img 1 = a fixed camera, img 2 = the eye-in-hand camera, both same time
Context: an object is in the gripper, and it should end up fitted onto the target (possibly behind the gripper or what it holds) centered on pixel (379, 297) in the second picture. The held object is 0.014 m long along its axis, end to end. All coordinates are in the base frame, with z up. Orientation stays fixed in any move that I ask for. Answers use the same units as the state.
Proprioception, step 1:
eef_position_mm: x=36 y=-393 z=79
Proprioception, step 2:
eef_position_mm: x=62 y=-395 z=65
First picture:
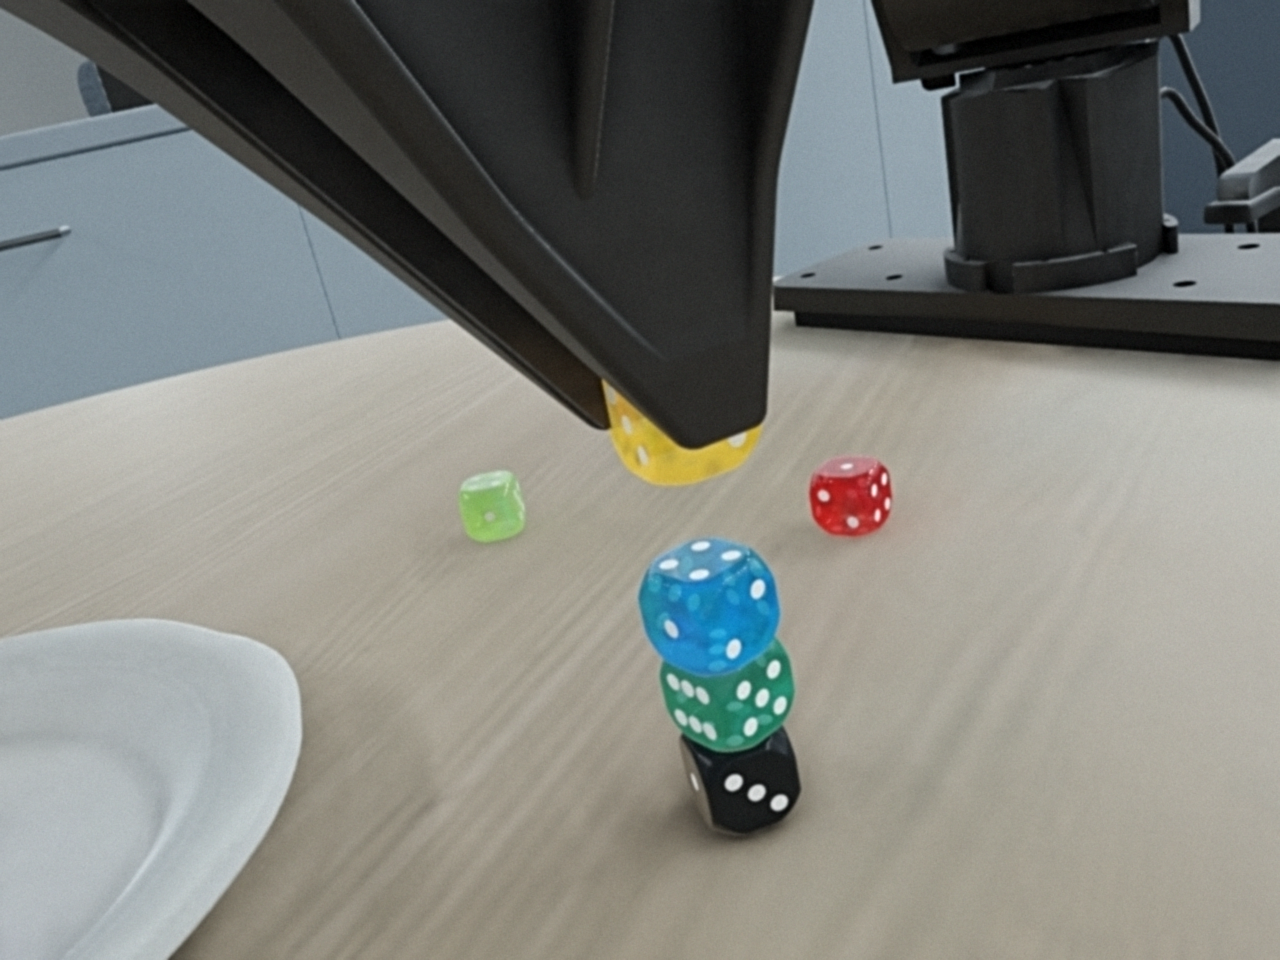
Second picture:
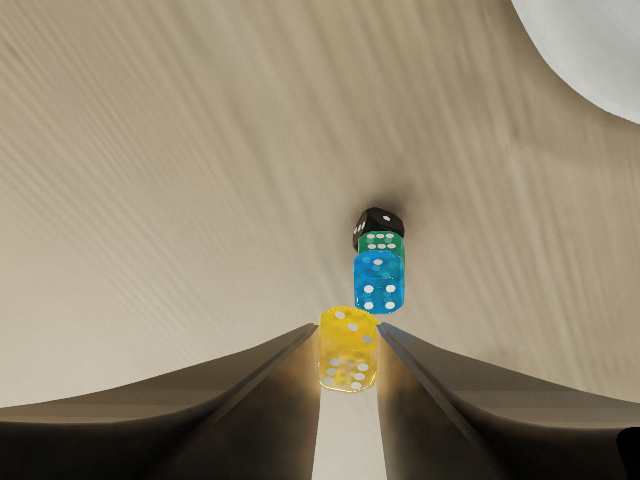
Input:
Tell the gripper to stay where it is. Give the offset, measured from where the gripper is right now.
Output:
x=0 y=0 z=0
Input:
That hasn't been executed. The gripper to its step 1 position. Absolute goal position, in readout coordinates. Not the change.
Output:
x=36 y=-393 z=79
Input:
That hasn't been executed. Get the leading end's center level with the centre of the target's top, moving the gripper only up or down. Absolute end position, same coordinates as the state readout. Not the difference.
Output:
x=62 y=-395 z=47
